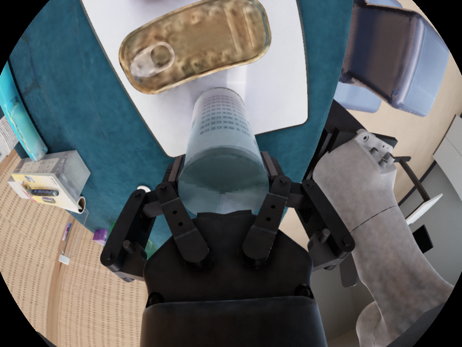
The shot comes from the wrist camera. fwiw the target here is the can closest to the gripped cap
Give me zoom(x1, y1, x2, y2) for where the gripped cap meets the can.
zoom(140, 80, 290, 230)
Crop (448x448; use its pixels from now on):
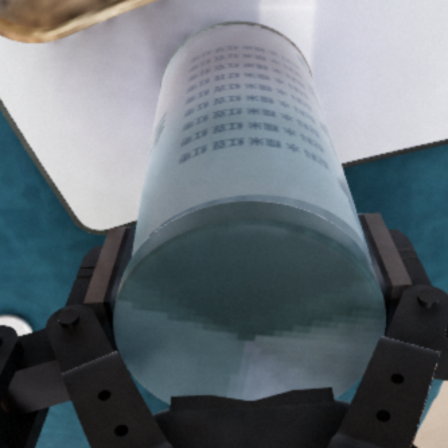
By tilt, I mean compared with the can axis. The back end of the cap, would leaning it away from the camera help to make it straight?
Yes
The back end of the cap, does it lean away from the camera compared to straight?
No
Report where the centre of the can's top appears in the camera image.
(251, 292)
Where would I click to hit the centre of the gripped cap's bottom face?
(249, 314)
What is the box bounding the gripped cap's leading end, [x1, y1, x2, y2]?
[119, 198, 377, 397]
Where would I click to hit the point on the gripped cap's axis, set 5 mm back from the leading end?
(249, 328)
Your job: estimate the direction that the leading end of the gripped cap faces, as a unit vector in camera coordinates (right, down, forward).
[-0.06, -0.61, 0.79]
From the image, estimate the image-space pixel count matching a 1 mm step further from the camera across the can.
2.5
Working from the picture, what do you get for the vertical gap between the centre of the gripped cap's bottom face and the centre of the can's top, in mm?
8.0
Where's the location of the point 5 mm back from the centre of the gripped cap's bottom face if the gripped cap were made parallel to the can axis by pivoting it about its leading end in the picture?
(250, 330)
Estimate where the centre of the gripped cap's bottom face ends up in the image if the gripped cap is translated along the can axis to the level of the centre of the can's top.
(247, 291)
